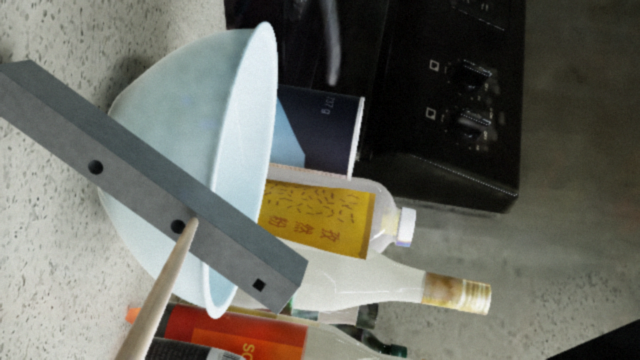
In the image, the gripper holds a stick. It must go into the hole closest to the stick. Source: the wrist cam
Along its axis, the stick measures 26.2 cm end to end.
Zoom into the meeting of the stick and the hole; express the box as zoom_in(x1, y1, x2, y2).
zoom_in(150, 170, 250, 270)
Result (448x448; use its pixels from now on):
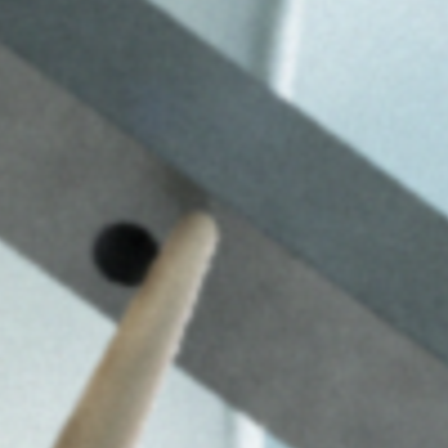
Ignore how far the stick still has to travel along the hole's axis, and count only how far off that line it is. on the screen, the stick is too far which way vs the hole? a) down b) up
b
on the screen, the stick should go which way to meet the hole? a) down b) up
a
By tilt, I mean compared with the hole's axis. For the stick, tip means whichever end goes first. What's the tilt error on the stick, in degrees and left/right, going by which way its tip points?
8° left
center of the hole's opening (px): (126, 254)
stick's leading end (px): (199, 225)
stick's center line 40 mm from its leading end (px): (128, 379)
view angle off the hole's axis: 25 degrees
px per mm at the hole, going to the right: 10.9
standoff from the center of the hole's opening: 2.0 mm
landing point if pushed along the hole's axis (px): (205, 218)
